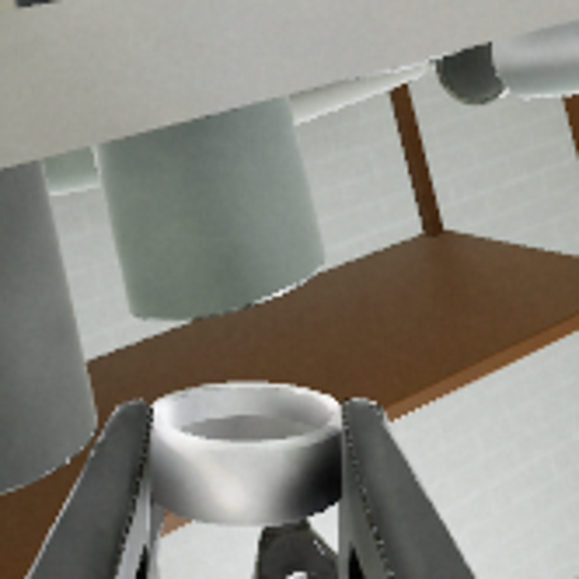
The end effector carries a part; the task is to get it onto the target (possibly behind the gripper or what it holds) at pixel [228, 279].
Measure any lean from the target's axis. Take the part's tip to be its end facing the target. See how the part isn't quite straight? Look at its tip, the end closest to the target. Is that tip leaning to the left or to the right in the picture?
Right

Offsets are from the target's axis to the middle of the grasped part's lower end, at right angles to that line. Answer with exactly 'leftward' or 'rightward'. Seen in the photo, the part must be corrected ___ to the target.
rightward

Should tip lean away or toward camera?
toward

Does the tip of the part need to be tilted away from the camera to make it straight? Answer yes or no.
no

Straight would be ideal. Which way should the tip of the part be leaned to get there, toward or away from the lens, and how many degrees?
Toward the lens, 7°
